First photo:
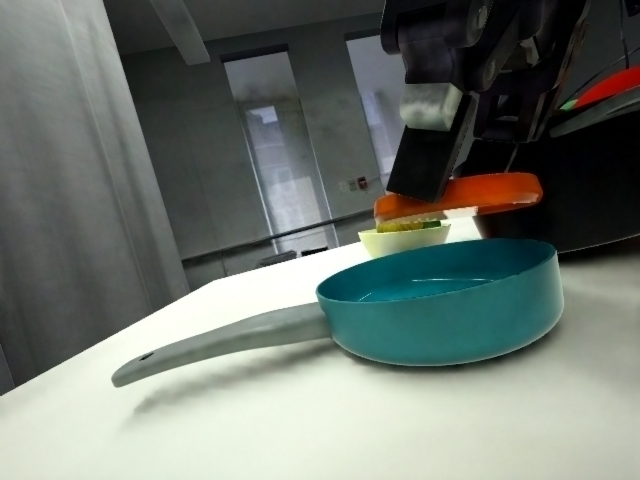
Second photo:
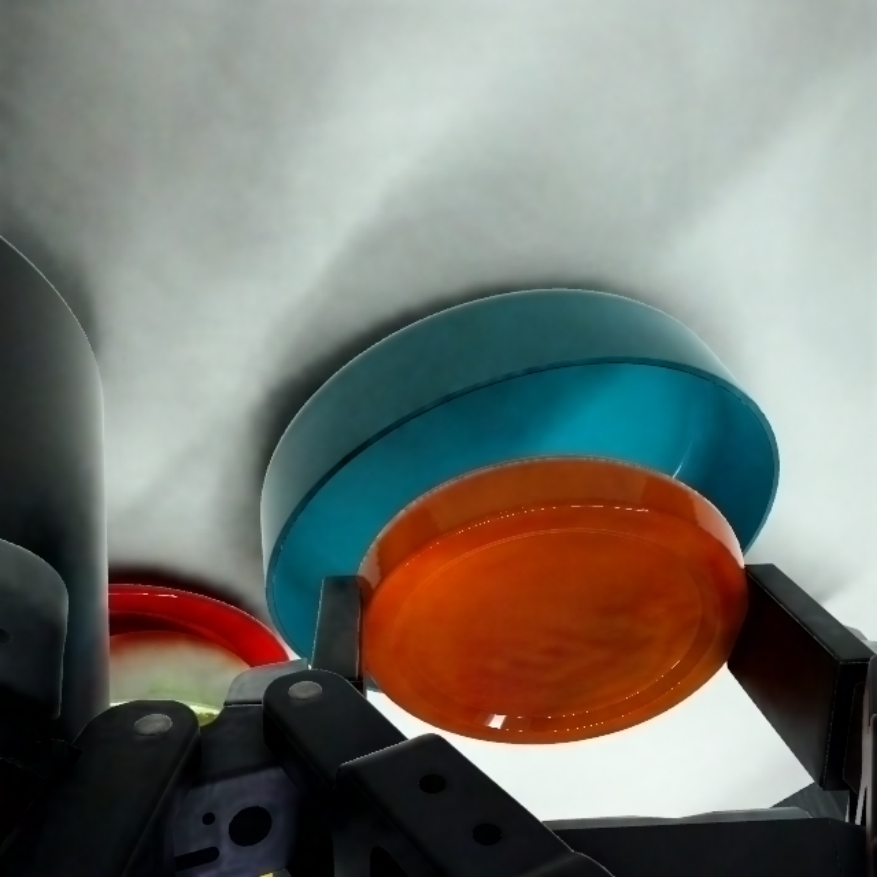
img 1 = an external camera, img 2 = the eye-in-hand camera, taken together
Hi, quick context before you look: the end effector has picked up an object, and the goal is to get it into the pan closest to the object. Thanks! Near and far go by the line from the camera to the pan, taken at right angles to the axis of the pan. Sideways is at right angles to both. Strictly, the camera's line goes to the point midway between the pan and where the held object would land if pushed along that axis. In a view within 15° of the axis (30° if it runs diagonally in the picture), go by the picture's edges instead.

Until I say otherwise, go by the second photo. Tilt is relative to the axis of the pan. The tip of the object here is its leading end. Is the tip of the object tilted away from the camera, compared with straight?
Yes
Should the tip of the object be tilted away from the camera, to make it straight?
No
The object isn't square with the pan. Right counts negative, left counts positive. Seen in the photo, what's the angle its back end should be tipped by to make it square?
-7°
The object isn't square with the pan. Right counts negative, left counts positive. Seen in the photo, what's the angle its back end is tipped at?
7°
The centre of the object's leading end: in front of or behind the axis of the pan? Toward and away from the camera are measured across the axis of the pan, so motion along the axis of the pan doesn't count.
in front
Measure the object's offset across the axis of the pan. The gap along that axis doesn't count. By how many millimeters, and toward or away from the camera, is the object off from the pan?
20 mm toward the camera.
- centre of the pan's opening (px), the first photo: [417, 264]
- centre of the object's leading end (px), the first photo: [449, 215]
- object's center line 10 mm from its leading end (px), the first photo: [446, 195]
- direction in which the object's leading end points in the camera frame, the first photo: [0.10, 0.99, -0.03]
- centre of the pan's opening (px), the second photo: [529, 557]
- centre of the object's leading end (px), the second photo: [542, 591]
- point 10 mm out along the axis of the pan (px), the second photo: [543, 594]
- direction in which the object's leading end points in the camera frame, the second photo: [-0.07, -0.66, 0.75]
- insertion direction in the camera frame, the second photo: [-0.22, -0.69, 0.69]
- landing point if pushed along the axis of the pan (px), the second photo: [509, 504]
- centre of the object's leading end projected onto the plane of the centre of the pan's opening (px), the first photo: [459, 257]
